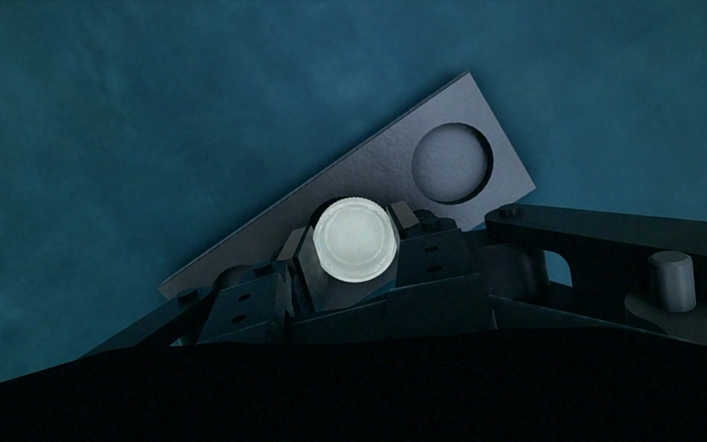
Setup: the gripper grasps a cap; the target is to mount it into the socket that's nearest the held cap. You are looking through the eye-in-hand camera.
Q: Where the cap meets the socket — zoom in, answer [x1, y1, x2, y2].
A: [250, 120, 450, 320]
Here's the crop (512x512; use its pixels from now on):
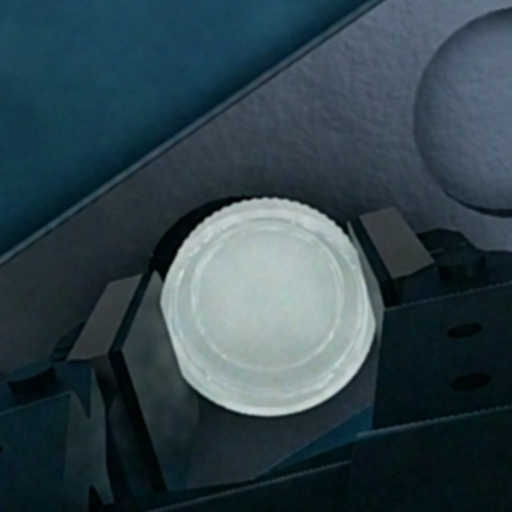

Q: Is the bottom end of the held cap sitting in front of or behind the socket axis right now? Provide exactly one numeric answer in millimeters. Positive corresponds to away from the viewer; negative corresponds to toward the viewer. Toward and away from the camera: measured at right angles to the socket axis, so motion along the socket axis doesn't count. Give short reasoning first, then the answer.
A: Leading end at (267, 293), socket at (245, 295)
Gap along the axis ≈ 0.7 mm
Pushed straight in, it lands at (267, 292)
Its miss has a component of 3.8 px toward the viewer
Scale that way ≈ 6.48 px/mm
Offset = 3.8 / 6.48 = 0.6 mm
So: -0.6
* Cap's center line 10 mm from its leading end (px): (268, 313)
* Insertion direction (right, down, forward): [-0.01, -0.25, 0.97]
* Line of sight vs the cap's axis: 16°
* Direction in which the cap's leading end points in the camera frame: [-0.01, -0.24, 0.97]
